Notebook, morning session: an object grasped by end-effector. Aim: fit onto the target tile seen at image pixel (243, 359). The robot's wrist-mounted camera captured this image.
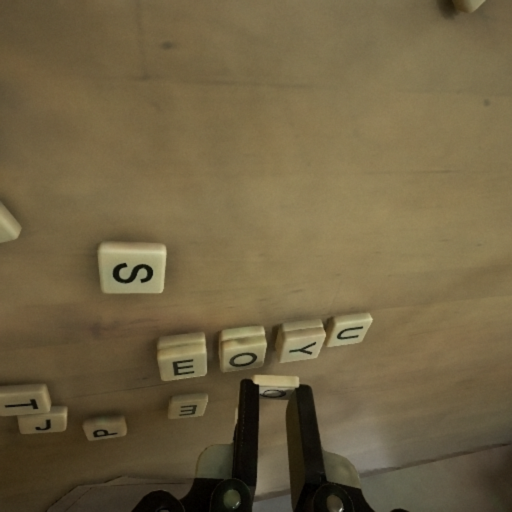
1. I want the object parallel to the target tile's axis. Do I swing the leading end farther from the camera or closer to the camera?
Farther
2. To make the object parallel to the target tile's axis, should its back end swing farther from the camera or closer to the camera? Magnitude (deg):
6 degrees closer
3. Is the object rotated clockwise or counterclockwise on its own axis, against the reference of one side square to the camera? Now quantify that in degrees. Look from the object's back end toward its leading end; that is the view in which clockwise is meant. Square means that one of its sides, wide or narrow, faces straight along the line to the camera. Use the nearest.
6 degrees clockwise
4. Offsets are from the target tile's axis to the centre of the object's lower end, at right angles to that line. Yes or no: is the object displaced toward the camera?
No
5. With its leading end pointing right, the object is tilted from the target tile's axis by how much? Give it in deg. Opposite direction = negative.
13
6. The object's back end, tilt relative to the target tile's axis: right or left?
Left
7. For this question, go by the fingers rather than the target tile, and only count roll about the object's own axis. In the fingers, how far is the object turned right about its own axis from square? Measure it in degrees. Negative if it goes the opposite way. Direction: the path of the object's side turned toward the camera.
-3
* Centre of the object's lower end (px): (273, 382)
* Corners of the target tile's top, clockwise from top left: (221, 350), (268, 343), (263, 367), (220, 373)
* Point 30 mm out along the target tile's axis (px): (258, 434)
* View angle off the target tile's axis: 61 degrees
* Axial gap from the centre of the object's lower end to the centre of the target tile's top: 9.3 mm
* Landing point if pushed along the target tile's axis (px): (268, 362)
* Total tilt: 15 degrees
